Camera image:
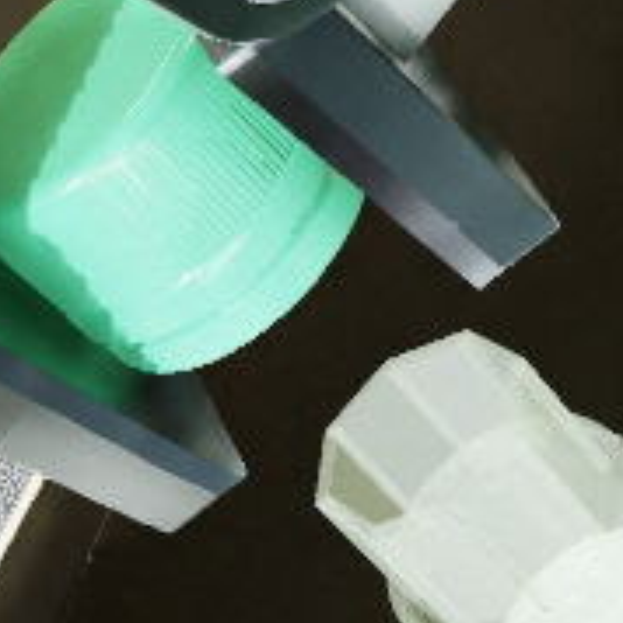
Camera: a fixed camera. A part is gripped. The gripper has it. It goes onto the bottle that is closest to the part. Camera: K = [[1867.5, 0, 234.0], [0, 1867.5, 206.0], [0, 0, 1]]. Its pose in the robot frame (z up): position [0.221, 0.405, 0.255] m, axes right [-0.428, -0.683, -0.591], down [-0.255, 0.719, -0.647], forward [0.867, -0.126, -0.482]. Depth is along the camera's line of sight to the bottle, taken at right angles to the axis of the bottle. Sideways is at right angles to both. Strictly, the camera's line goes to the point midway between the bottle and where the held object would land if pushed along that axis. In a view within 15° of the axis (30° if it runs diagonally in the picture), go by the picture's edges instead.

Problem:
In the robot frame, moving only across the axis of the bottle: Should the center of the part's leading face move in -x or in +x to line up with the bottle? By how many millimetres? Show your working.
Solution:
Move right ≈ -0.2 mm, along [-0.13, -0.99, 0.00]
Move away from the camera ≈ 1.7 mm, along [0.99, -0.13, 0.00]
x: -0.2 × -0.13 + 1.7 × 0.99 = 1.7 mm
Answer: +x, 1.7 mm
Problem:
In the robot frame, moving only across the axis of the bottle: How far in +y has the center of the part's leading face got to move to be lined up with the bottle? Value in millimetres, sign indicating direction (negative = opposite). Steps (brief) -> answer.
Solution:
Move right ≈ -0.2 mm, along [-0.13, -0.99, 0.00]
Move away from the camera ≈ 1.7 mm, along [0.99, -0.13, 0.00]
y: -0.2 × -0.99 + 1.7 × -0.13 = 0.0 mm
Answer: 0.0
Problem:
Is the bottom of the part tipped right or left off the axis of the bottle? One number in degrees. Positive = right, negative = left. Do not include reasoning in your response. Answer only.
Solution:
3
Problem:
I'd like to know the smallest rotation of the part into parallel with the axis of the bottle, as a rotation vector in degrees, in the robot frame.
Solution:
[4, 1, 0]
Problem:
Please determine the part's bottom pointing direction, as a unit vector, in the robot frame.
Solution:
[0.02, -0.06, -1.00]
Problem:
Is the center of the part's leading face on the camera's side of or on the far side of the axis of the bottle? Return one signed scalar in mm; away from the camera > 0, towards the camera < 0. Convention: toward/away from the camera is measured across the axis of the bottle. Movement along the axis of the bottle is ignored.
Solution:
-1.7
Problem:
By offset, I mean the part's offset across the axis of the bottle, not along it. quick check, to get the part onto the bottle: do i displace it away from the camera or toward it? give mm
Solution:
away from the camera, 1.7 mm
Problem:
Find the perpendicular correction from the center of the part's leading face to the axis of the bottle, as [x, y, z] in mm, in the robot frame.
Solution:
[1.7, -0.1, 0.0]
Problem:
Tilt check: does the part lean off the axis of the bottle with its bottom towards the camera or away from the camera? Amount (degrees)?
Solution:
away, 1°
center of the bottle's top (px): [418, 432]
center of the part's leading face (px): [235, 231]
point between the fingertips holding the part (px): [308, 289]
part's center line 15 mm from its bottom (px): [100, 104]
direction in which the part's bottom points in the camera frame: [0.63, 0.60, 0.50]
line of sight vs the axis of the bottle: 52°
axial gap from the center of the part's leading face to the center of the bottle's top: 26.2 mm
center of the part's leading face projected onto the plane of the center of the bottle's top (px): [428, 440]
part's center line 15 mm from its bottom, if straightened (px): [108, 93]
